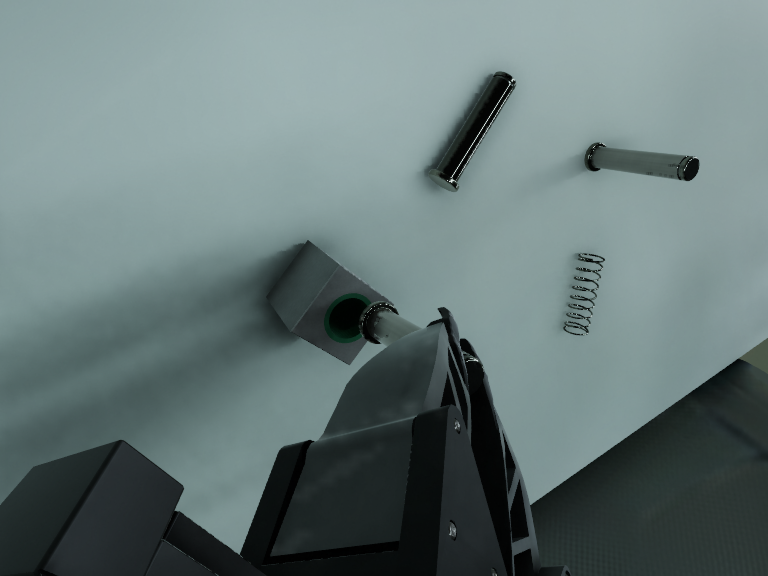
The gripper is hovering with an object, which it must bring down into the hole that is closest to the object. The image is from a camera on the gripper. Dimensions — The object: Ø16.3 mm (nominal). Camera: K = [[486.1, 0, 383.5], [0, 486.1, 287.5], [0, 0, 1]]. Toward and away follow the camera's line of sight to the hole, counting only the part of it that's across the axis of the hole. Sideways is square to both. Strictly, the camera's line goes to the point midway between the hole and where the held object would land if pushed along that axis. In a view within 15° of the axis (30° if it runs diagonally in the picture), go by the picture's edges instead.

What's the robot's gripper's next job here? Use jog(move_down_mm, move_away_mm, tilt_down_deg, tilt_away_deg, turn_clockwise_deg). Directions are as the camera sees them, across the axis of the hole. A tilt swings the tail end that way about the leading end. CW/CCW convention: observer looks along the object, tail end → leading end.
jog(6.7, -0.2, 5, 6, 0)
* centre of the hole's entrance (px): (349, 318)
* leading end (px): (377, 321)
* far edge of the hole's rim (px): (362, 330)
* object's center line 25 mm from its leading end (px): (409, 341)
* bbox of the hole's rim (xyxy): [329, 298, 369, 338]
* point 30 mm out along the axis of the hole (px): (382, 350)
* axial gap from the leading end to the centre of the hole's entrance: 1.56 cm
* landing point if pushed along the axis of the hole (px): (361, 306)
